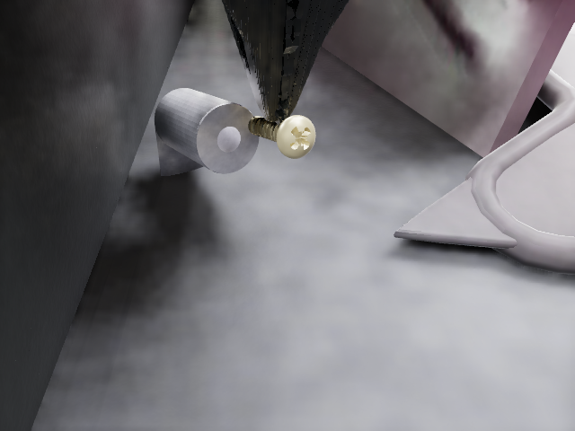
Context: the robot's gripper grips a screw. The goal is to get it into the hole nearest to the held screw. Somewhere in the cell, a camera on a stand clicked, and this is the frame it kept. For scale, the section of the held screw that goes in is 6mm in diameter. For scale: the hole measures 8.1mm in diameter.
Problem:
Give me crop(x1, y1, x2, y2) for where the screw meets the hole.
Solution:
crop(180, 40, 340, 200)
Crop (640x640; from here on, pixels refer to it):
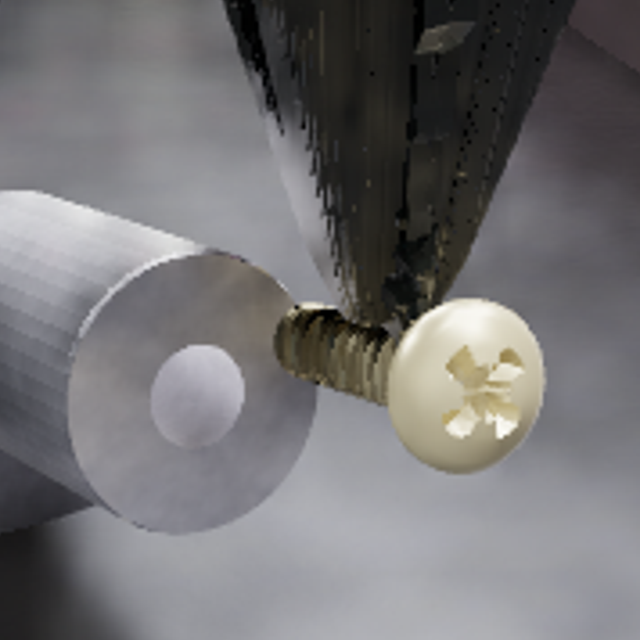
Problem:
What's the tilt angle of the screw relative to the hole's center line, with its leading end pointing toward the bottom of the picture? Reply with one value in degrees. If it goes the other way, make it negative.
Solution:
+2
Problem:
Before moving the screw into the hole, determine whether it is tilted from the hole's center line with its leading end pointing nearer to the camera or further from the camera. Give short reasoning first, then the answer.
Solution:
Leading end at [308, 341]
20 mm back along its center line: [431, 376]
If it were straight, that would be at [451, 394]
The difference has a component of 24.4 px nearer to the camera
At about 11.19 px/mm, that's 24.4 / 11.19 = 2.2 mm
Its back end leans asin(2.2 / 20) = 6° that way, so its leading end points further from the camera
=> further
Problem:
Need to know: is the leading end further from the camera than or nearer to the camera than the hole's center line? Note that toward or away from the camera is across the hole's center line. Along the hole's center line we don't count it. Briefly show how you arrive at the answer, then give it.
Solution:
Leading end at [308, 341], hole at [197, 397]
Gap along the axis ≈ 0.4 mm
Pushed straight in, it lands at [305, 340]
Its miss has a component of 80.0 px further from the camera
Scale that way ≈ 10.91 px/mm
Offset = 80.0 / 10.91 = 7.3 mm
=> further
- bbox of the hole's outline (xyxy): [151, 345, 243, 448]
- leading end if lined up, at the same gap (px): [200, 398]
